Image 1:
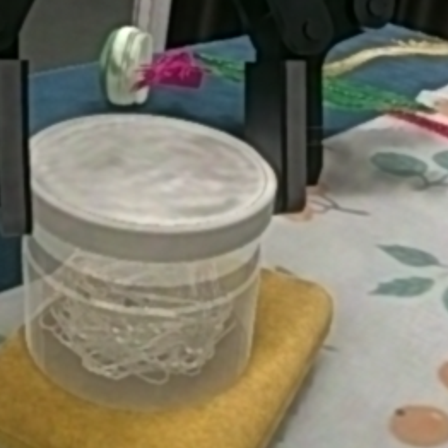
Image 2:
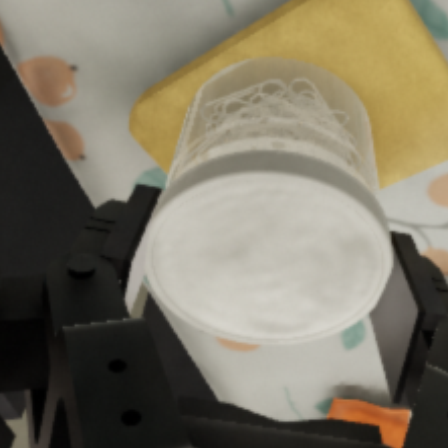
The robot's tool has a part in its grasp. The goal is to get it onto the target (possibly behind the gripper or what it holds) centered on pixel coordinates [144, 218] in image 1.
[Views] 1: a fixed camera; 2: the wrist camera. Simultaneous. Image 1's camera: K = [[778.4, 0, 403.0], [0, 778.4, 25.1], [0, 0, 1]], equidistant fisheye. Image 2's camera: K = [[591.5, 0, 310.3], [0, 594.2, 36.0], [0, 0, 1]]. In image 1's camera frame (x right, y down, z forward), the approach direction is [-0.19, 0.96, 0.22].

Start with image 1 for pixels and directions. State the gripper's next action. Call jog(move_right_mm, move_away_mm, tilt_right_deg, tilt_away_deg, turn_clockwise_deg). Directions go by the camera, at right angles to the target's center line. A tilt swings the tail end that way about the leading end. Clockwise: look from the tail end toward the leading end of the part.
jog(0.0, -0.2, 0, 0, 0)
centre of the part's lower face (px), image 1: (146,193)
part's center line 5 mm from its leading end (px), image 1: (147,174)
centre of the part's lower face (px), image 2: (270,243)
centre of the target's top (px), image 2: (271,223)
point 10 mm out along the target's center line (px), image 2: (268,253)
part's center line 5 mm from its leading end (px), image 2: (268,259)
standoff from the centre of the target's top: 7 mm
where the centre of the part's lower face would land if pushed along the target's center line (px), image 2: (271,222)
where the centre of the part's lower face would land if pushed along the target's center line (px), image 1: (144,218)
